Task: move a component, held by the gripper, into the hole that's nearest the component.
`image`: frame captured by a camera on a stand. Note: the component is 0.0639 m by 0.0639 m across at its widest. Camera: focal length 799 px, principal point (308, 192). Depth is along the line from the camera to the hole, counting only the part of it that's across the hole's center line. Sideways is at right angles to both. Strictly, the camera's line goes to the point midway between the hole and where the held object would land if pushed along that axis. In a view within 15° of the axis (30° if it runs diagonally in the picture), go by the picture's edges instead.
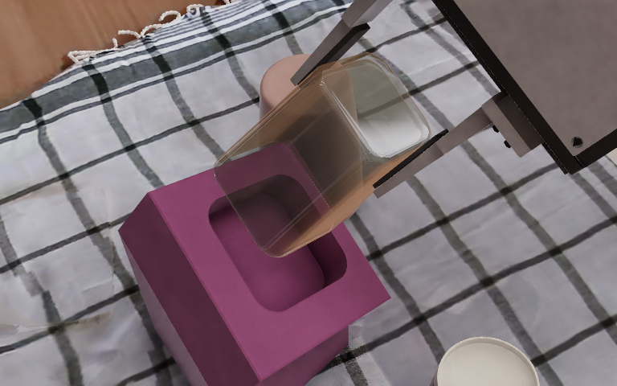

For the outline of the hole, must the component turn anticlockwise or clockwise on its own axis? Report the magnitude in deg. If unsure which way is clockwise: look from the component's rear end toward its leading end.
clockwise, 2°

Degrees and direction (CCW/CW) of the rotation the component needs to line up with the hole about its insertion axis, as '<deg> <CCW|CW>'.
2 CW

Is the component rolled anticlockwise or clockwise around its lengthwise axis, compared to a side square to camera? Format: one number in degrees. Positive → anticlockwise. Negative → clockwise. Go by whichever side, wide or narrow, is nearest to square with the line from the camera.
-13

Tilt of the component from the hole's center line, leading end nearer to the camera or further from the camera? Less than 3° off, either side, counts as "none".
nearer

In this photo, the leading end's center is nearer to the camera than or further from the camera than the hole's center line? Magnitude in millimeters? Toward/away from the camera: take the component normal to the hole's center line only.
further, 15.6 mm

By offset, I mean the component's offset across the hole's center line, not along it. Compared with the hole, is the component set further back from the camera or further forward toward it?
Further back
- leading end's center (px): (276, 195)
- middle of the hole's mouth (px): (280, 239)
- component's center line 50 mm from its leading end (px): (327, 148)
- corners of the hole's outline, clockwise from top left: (198, 206), (291, 168), (355, 270), (267, 320)
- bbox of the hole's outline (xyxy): [198, 168, 355, 320]
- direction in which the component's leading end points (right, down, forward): [-0.55, 0.48, 0.68]
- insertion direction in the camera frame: [-0.51, 0.46, 0.73]
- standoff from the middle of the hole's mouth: 3.8 mm
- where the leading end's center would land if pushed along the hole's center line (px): (272, 199)
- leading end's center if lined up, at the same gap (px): (283, 236)
